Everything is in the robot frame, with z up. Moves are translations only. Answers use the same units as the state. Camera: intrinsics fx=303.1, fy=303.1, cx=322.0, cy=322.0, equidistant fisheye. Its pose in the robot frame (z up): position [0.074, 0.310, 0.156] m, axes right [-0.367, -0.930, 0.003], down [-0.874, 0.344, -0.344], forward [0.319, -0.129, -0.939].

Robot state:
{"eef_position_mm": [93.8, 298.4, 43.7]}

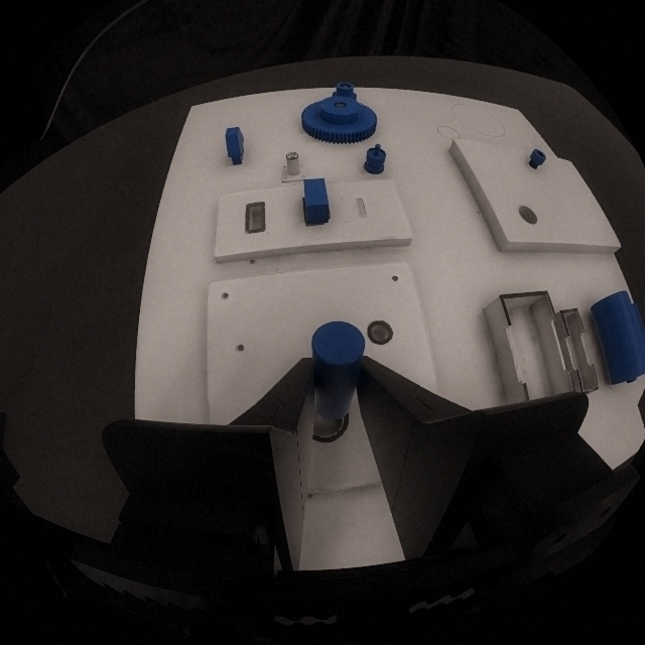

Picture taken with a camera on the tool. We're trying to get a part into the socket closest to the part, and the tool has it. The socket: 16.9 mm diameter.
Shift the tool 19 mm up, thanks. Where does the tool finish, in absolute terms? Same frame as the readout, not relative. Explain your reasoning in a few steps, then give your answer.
Now at [93.8, 298.4, 43.7]
Move by [0.0, 0.0, 19.0]
x: 93.8 + 0.0 = 93.8
y: 298.4 + 0.0 = 298.4
z: 43.7 + 19.0 = 62.7
So: [93.8, 298.4, 62.7]
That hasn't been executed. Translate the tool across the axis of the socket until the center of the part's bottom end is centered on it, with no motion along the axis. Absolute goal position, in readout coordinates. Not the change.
[88.9, 303.8, 43.7]
